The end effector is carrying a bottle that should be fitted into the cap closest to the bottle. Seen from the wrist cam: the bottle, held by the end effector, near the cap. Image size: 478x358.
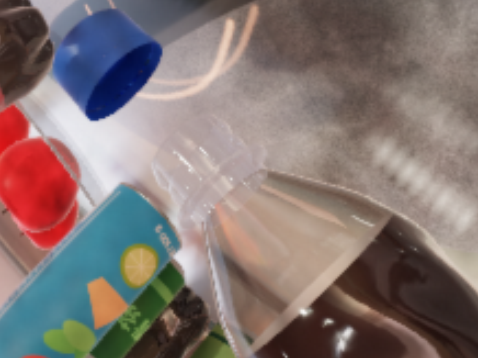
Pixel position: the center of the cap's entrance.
[116, 73]
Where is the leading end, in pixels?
[184, 145]
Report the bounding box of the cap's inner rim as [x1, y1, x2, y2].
[79, 35, 152, 110]
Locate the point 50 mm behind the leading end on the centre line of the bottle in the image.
[301, 270]
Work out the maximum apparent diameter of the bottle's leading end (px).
86 px
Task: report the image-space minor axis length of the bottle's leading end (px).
34 px
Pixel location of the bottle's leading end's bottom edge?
[153, 175]
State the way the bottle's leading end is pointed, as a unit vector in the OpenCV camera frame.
[-0.70, -0.71, 0.10]
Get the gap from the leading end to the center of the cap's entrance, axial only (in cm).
3.10 cm
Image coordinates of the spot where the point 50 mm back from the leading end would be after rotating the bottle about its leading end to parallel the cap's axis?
[304, 259]
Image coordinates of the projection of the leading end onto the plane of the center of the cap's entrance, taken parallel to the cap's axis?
[117, 77]
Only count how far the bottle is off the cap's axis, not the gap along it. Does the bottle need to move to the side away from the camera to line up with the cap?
No
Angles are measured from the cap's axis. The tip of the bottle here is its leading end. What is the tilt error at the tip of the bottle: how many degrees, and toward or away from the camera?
14° away from the camera
